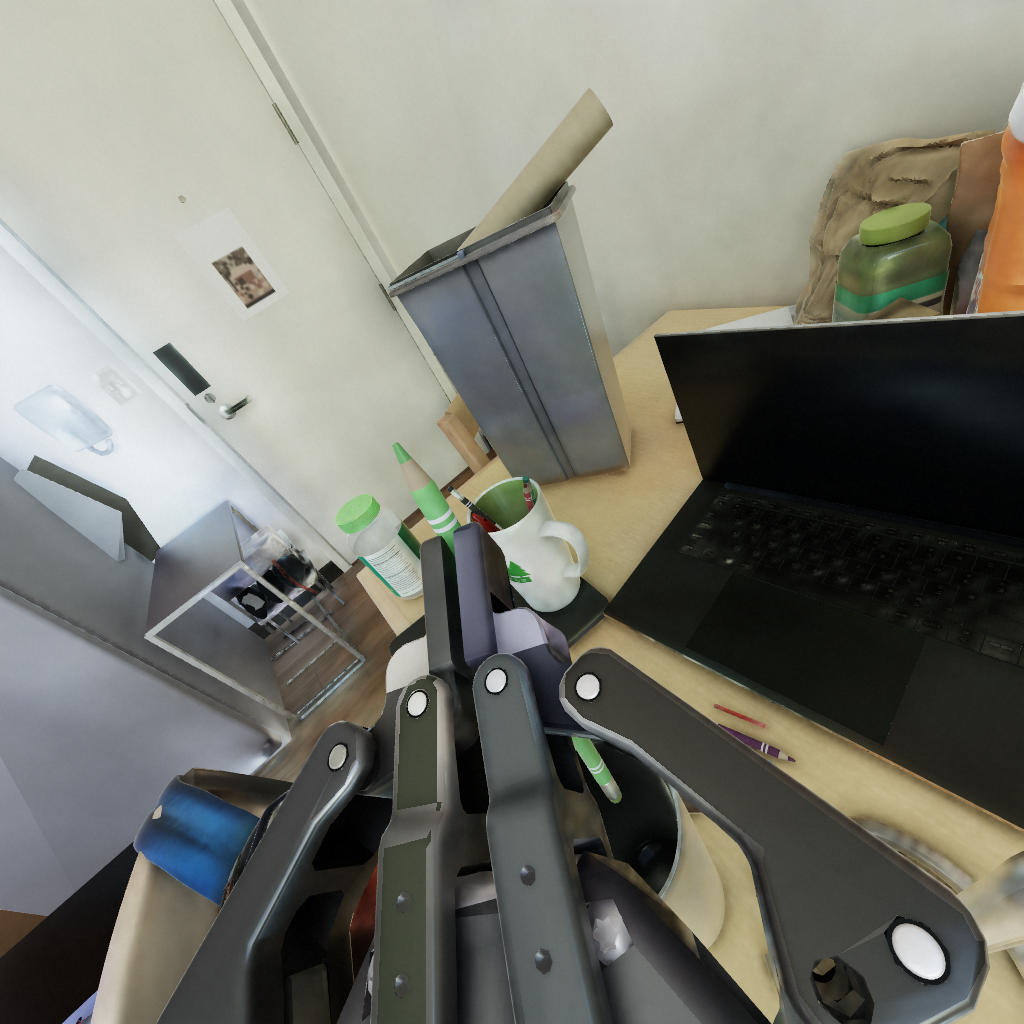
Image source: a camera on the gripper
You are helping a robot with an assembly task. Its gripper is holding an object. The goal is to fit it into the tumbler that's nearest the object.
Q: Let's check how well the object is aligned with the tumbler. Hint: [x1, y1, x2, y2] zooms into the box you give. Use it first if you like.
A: [430, 634, 820, 1024]
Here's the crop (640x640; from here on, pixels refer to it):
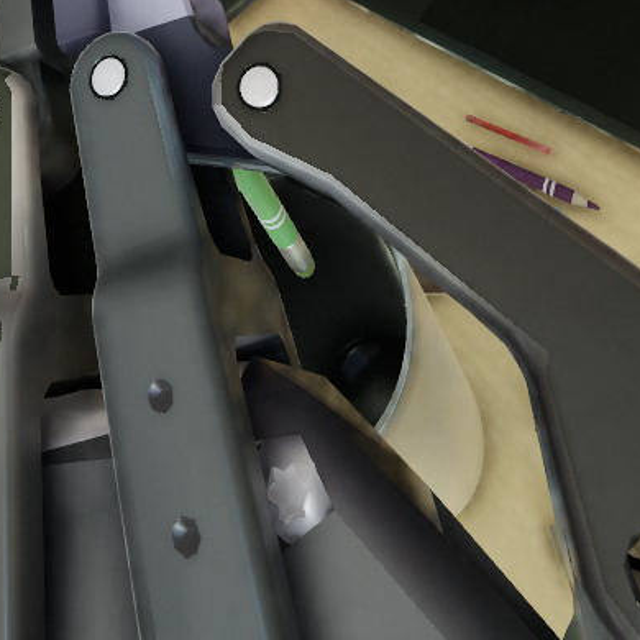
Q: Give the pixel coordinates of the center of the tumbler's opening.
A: [266, 294]
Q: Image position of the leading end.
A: [304, 267]
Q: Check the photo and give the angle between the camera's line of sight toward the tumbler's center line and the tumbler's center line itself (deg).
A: 21°
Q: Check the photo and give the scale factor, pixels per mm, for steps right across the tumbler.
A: 3.4
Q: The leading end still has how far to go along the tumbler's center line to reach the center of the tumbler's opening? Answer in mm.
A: 6.3 mm
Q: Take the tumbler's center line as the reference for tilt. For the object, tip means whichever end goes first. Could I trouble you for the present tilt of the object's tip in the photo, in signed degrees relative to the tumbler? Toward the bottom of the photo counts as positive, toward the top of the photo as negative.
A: +7°
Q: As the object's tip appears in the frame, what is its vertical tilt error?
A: Tip tilted down
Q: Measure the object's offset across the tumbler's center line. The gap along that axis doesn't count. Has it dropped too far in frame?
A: No
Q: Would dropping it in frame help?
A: Yes
